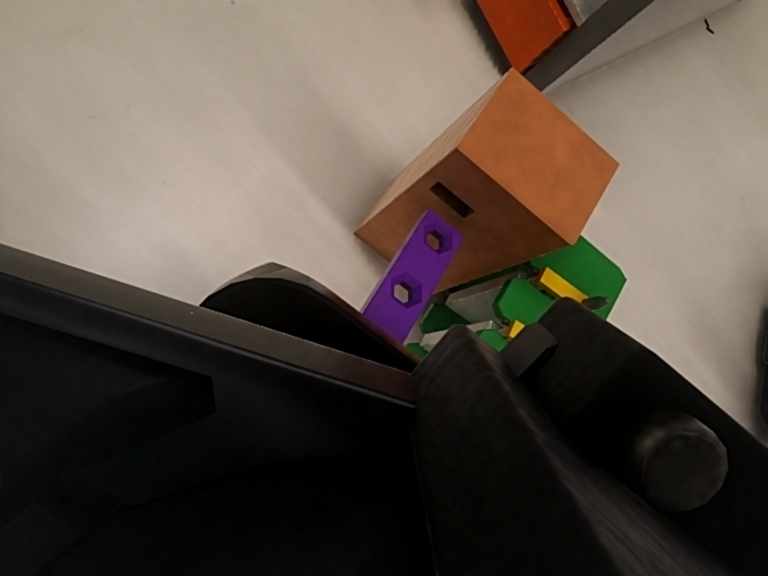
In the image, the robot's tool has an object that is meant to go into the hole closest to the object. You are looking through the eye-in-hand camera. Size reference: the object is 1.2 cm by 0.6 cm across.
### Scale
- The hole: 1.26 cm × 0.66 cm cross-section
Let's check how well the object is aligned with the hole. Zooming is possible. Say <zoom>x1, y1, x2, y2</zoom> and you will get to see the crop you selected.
<zoom>300, 120, 540, 360</zoom>
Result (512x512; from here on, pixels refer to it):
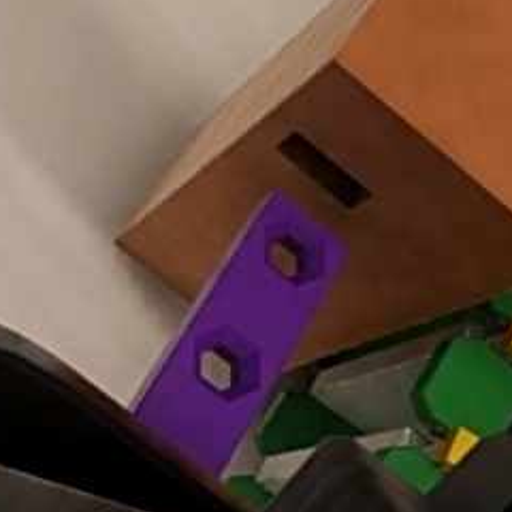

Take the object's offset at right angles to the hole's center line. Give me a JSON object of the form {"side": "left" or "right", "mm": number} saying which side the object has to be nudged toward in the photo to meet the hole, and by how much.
{"side": "left", "mm": 1.7}
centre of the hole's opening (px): [323, 171]
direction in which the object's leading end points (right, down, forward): [0.47, -0.75, 0.47]
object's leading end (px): [302, 228]
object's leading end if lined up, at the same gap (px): [294, 214]

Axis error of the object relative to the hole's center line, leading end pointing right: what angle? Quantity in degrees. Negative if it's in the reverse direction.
-2

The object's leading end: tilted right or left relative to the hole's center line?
left

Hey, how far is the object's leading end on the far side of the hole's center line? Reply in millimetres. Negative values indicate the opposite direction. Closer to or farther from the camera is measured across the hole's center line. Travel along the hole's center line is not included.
1.9
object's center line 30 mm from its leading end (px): [189, 413]

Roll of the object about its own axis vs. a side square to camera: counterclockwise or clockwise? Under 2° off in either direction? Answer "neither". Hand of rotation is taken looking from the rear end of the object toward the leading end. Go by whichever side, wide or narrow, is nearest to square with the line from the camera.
clockwise
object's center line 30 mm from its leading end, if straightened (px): [172, 421]
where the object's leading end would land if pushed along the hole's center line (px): [330, 185]

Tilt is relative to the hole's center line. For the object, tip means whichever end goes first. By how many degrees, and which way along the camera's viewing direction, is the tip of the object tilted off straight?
10° away from the camera

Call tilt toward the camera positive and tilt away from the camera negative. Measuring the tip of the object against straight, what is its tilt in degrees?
-10°
